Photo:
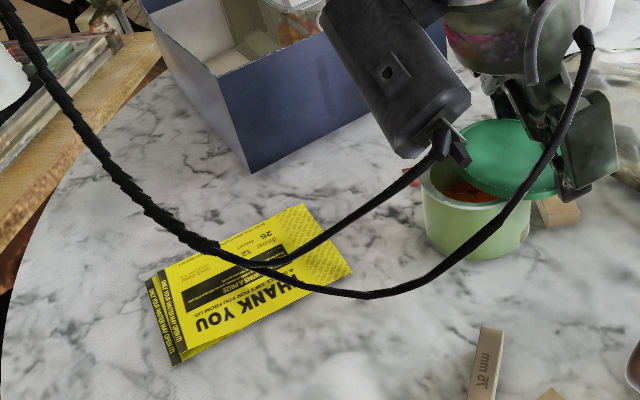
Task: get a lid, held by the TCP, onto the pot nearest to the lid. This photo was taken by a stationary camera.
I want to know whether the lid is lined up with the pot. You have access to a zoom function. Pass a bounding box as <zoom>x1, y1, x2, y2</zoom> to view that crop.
<zoom>300, 30, 640, 370</zoom>
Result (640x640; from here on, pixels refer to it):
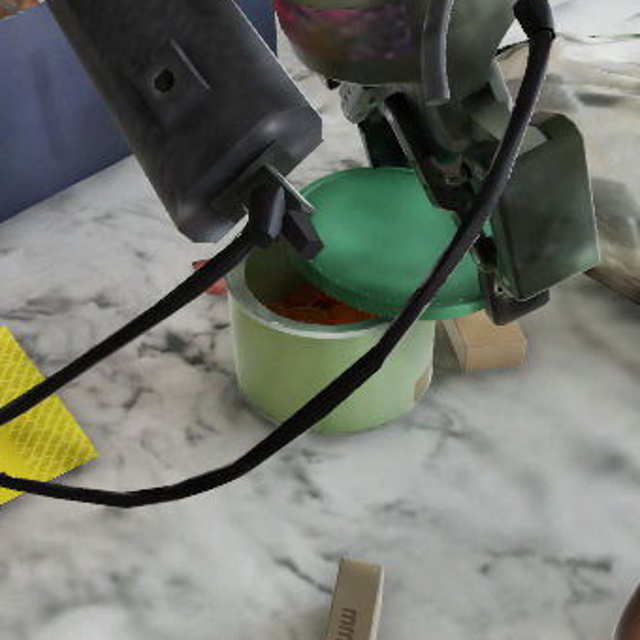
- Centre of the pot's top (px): (329, 260)
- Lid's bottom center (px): (397, 243)
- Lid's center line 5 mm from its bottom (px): (400, 233)
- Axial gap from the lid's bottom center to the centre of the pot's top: 9.5 mm
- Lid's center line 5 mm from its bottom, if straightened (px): (397, 233)
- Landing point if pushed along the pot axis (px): (396, 261)
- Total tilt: 10 degrees
